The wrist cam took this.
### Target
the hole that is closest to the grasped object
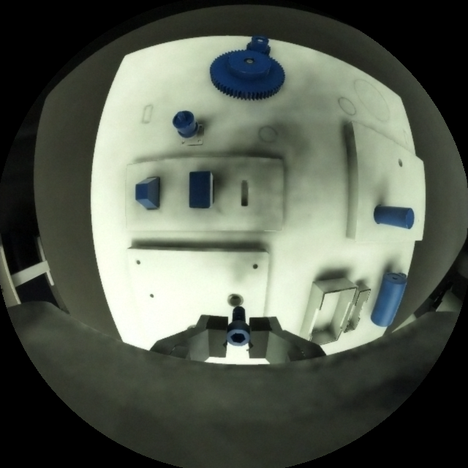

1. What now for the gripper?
Swing the grasped object's back end 4° right and 6° away from the camera, pivoting on its leading end. Move the grasped object 2 mm left and 4 mm away from the camera. Then slide it straight in.
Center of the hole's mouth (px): (235, 300)
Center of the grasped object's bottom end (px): (239, 311)
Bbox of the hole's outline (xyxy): [229, 296, 241, 305]
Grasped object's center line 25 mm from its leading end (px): (237, 334)
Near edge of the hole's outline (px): (235, 296)
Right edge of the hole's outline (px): (241, 300)
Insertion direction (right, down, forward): [-0.03, -0.17, 0.98]
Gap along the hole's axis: 19 mm
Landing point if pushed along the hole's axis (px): (237, 296)
